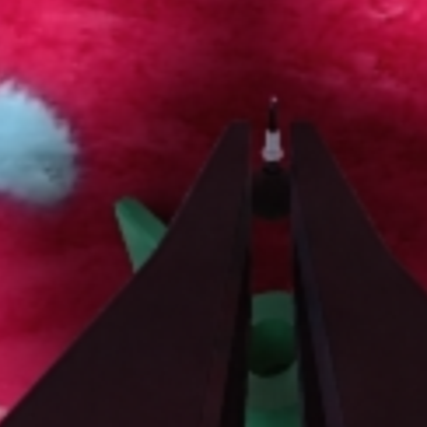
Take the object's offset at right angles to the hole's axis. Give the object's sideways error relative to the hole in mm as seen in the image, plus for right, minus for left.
+4.1 mm
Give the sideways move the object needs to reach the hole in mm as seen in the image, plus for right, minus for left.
-4.1 mm
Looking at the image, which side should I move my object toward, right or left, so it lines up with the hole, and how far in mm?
Left, 4.1 mm
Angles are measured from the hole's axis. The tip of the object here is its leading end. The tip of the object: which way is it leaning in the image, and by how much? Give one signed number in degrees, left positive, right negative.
12°
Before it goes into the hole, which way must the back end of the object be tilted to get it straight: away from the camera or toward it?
The back end must be tilted 13° toward the camera.
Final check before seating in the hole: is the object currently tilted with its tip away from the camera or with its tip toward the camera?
It is tilted with its tip 13° toward the camera.
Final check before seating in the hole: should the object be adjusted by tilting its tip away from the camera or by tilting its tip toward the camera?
It should be adjusted by tilting its tip 13° away from the camera.
